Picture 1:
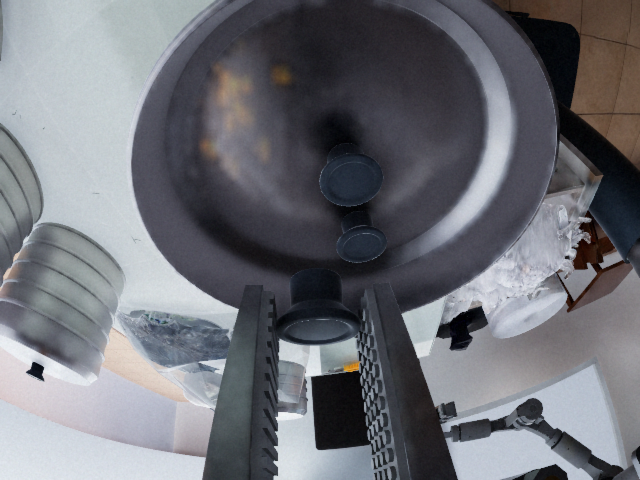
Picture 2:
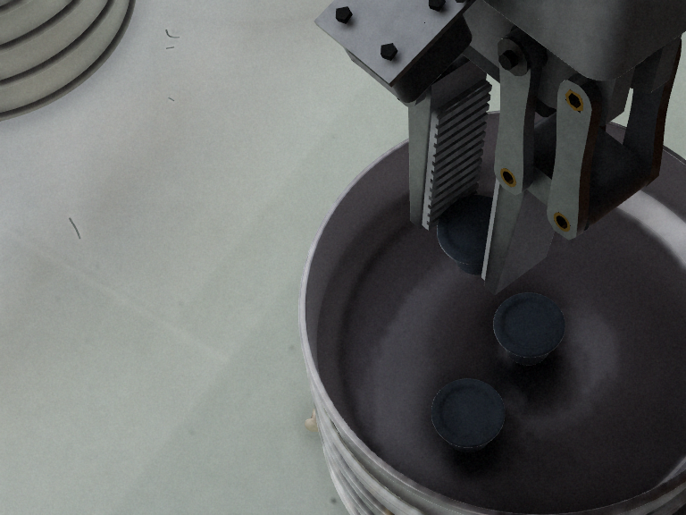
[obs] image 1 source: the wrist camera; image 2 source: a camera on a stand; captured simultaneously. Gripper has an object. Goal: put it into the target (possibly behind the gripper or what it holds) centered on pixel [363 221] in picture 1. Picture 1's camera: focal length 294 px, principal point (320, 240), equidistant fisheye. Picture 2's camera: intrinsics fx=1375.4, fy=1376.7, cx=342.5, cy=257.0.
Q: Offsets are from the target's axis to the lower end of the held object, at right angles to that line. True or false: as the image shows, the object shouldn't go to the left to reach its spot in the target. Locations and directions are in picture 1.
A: True
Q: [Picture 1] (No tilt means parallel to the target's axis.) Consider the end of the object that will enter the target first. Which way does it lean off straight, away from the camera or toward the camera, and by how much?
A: Toward the camera, 4°
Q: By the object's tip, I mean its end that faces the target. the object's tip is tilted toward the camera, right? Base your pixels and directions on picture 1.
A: yes
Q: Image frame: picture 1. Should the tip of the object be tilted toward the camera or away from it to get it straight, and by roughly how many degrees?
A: Away from the camera, 4°
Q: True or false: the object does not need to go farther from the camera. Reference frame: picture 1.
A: True
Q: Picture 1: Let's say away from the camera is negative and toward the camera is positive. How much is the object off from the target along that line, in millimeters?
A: -5.0 mm
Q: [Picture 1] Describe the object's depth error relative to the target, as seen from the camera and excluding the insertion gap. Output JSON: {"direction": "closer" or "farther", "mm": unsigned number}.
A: {"direction": "farther", "mm": 5.0}
